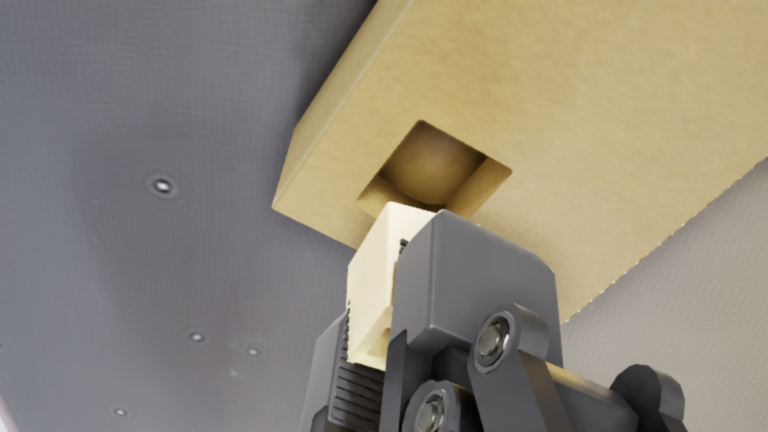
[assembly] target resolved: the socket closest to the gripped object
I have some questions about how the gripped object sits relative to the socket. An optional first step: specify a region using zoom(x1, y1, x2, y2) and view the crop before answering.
zoom(240, 10, 530, 300)
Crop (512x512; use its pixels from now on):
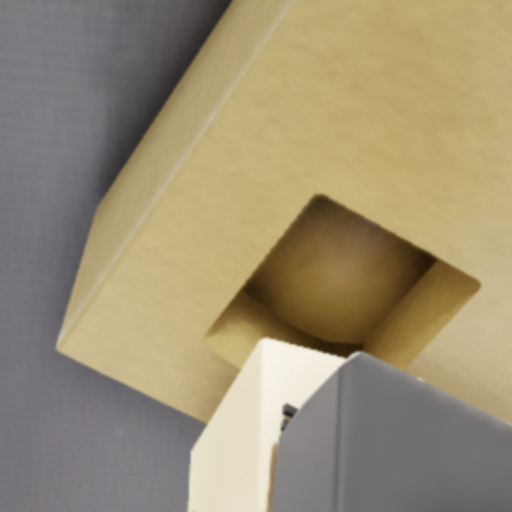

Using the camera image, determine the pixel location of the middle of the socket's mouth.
[333, 318]

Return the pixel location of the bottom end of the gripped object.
[302, 420]

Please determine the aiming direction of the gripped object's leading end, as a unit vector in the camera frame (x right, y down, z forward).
[0.01, -0.77, 0.63]

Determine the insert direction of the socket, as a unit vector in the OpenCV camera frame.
[0.09, -0.66, 0.74]

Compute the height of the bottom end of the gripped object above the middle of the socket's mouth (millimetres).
7.1 mm

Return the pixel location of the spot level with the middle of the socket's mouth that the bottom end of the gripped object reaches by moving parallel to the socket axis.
[307, 360]

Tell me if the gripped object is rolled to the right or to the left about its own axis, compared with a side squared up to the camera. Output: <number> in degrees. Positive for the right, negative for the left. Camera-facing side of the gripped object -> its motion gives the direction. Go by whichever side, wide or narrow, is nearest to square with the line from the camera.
23

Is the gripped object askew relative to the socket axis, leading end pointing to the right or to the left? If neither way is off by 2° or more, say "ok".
left

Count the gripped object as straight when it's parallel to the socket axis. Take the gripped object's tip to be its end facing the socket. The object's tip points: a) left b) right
a

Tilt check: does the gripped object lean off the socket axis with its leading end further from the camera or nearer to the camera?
nearer

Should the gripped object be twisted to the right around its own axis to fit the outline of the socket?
yes

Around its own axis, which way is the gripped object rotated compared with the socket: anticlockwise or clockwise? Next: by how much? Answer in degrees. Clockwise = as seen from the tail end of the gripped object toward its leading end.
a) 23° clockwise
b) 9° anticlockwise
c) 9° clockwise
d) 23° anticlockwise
b

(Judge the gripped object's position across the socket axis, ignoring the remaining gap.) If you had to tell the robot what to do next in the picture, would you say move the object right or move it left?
I'd say move it right.

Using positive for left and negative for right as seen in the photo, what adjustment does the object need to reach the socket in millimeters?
-1.8 mm

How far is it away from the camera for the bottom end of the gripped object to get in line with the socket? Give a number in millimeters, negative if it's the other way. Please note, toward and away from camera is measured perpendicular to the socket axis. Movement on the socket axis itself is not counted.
-4.6

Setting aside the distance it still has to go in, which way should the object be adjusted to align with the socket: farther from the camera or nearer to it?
Nearer

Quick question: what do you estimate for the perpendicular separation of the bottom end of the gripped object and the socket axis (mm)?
4.9 mm
